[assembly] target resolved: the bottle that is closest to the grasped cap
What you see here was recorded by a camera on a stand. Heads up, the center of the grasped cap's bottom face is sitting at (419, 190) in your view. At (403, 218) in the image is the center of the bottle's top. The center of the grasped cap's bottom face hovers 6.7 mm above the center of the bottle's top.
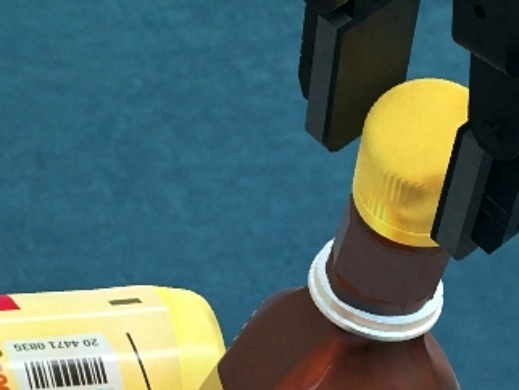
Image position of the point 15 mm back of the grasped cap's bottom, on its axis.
(429, 143)
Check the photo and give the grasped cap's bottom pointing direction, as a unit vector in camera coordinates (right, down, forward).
[-0.08, 0.57, 0.82]
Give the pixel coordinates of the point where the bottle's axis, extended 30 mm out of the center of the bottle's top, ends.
(446, 108)
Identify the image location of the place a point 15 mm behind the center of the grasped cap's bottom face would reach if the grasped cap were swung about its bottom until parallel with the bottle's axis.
(440, 135)
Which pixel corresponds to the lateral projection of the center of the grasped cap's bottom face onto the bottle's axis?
(412, 195)
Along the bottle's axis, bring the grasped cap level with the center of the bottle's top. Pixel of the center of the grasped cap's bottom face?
(409, 213)
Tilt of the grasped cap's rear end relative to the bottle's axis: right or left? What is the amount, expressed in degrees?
Left, 6 deg
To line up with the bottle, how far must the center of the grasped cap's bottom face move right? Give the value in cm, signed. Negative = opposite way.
-0.1
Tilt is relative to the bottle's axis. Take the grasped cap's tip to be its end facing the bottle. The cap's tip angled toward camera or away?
away
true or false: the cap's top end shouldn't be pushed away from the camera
false
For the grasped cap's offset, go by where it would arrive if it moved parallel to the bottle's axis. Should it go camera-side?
Yes.
